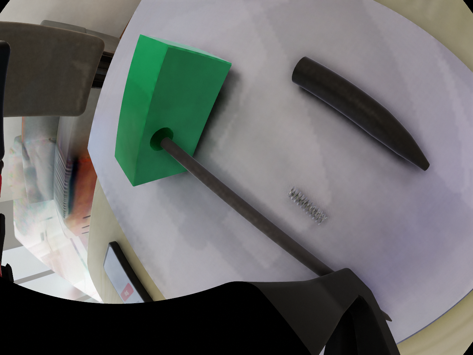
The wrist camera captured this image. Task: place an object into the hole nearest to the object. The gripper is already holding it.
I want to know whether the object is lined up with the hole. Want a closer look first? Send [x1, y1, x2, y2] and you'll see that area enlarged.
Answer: [140, 90, 250, 200]
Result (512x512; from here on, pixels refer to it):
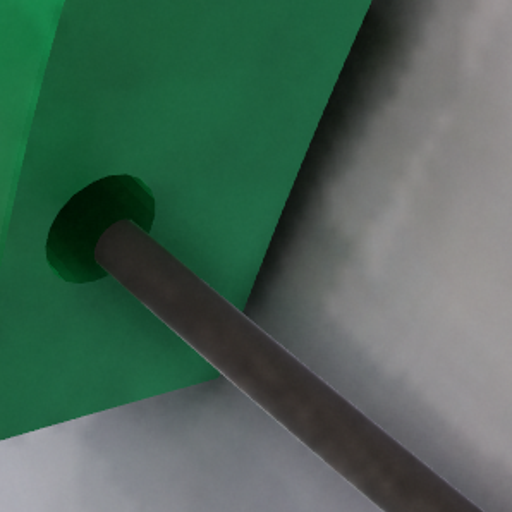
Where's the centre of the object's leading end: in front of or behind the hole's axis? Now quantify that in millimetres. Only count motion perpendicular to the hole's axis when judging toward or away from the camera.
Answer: Behind, 0.7 mm
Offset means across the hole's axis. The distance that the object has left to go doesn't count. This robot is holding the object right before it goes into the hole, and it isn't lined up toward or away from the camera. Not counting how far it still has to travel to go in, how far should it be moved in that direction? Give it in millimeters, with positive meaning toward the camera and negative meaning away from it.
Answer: +0.7 mm
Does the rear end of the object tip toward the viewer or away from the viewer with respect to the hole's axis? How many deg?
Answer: Away, 6.3 deg
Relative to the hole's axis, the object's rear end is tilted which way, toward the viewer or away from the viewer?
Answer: Away
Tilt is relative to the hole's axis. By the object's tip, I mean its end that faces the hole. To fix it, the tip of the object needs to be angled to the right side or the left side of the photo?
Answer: It needs to be angled to the right side.
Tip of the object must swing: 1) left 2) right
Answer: 2
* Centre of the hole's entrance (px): [101, 230]
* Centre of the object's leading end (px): [115, 242]
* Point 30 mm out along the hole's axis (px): [345, 485]
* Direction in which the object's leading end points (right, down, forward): [-0.77, -0.61, 0.22]
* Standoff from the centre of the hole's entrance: 1.4 mm
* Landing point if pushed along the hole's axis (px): [107, 233]
